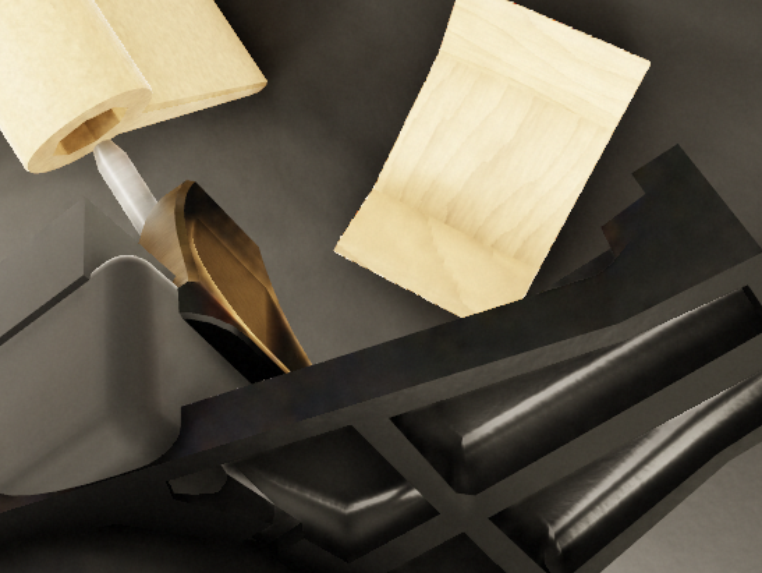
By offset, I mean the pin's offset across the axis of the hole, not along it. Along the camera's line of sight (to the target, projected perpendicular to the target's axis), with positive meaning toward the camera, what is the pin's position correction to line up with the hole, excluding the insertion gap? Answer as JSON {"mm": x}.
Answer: {"mm": 3}
